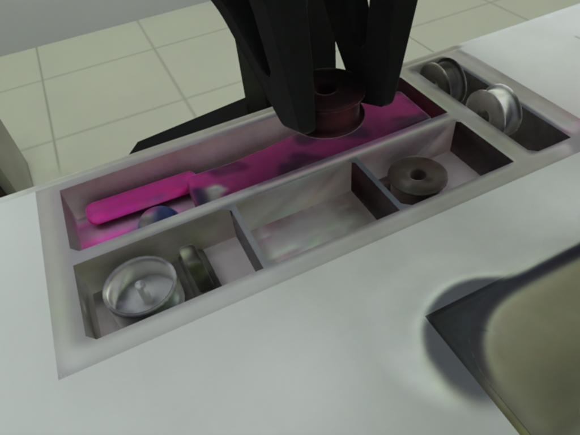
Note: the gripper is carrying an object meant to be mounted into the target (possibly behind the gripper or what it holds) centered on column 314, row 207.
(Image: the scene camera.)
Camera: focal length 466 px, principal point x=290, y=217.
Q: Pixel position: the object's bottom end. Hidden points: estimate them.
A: x=326, y=115

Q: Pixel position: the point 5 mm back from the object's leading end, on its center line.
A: x=326, y=99

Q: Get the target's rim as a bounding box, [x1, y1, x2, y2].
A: [234, 158, 400, 266]

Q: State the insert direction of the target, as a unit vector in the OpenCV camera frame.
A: [0.08, 0.69, 0.72]

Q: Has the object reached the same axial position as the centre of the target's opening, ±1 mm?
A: no

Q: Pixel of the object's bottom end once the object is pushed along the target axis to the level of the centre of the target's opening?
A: x=329, y=199

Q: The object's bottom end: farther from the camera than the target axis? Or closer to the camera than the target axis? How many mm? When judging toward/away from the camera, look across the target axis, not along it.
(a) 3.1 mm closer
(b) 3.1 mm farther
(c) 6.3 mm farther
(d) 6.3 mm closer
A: b

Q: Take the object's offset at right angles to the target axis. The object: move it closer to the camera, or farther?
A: Closer

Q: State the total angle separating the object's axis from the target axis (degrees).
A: 0°
